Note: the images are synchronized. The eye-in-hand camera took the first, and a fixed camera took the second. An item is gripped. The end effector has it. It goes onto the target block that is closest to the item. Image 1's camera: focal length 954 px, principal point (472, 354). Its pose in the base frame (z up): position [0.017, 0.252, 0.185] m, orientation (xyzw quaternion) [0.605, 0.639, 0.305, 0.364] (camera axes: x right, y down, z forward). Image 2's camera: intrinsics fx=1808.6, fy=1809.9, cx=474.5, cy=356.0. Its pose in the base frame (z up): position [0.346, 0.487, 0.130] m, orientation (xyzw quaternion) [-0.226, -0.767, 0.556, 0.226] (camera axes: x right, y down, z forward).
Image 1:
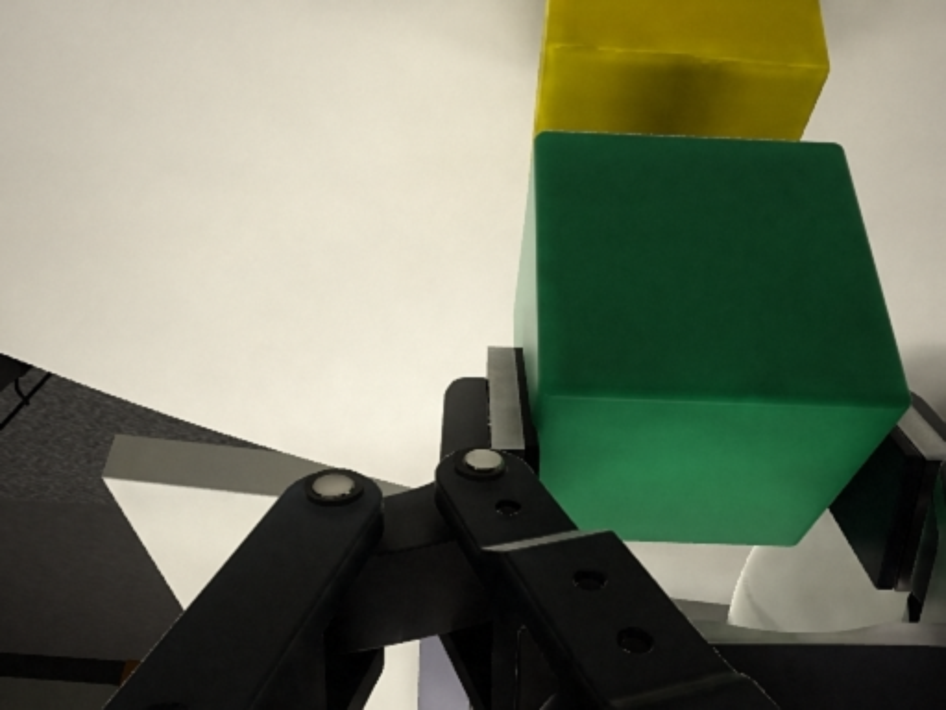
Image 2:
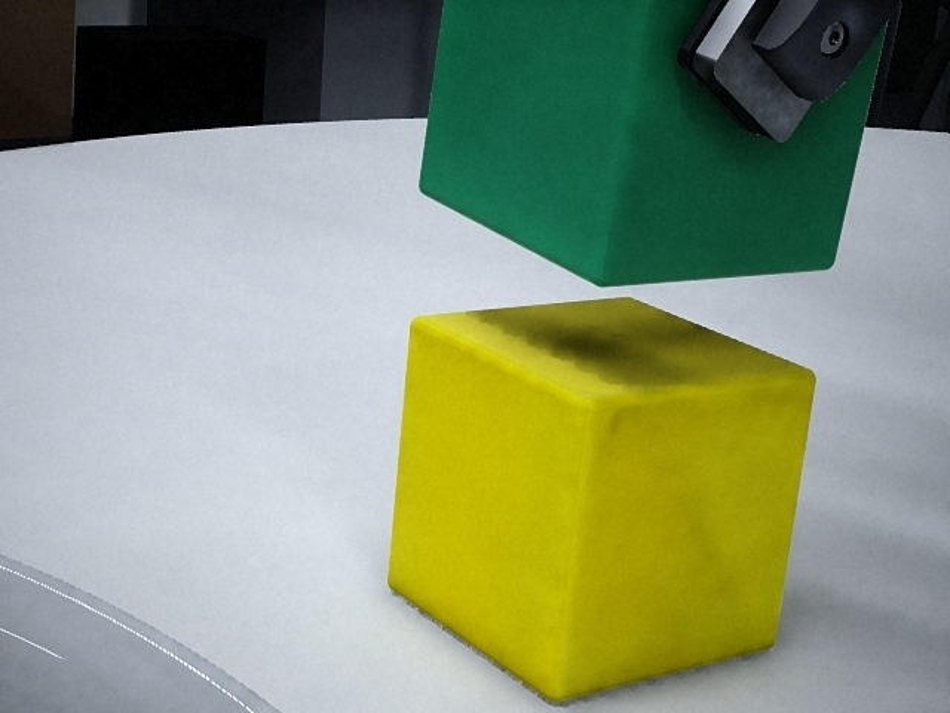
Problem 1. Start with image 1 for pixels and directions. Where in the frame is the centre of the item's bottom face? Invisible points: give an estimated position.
(659, 233)

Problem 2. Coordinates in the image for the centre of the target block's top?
(661, 160)

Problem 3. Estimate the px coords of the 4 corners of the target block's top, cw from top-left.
(545, 43), (834, 68), (754, 254), (523, 232)

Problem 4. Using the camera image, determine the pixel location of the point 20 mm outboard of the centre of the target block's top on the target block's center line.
(662, 240)

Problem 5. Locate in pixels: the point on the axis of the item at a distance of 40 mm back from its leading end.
(681, 426)

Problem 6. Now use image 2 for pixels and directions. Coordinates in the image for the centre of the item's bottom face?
(622, 233)

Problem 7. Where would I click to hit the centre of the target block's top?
(611, 341)

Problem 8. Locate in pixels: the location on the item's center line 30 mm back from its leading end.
(654, 50)

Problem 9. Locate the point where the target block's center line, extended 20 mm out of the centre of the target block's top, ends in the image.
(625, 223)

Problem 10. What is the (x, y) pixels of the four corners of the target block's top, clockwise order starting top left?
(406, 313), (629, 293), (823, 370), (588, 401)

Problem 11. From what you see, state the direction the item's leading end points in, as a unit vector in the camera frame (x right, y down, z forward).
[-0.14, 0.93, 0.33]

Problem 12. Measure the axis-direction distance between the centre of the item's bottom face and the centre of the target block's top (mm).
18.3 mm

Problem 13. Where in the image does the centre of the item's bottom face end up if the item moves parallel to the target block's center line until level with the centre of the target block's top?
(609, 341)

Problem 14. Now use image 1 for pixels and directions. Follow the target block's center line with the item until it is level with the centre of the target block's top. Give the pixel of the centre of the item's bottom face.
(658, 160)

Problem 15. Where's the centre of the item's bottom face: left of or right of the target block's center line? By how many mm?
Left, 0.4 mm

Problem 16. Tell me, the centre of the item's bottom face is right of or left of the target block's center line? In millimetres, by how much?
Left, 0.4 mm

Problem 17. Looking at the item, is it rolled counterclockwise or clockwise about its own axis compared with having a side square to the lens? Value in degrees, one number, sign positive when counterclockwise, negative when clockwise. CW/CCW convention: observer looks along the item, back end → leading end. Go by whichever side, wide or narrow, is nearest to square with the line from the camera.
-15

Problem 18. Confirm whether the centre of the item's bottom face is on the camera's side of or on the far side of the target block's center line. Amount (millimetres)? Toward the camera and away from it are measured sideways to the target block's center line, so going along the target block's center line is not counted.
Far side, 0.1 mm

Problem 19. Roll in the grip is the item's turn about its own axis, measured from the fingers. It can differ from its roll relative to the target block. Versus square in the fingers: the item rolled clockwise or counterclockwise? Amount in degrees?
Clockwise, 1 deg

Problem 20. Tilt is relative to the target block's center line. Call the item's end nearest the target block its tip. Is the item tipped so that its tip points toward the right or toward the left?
Its tip points toward the left.

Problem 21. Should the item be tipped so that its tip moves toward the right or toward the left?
Its tip should move toward the right.

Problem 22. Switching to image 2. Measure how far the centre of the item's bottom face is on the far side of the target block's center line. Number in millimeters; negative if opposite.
+0.2
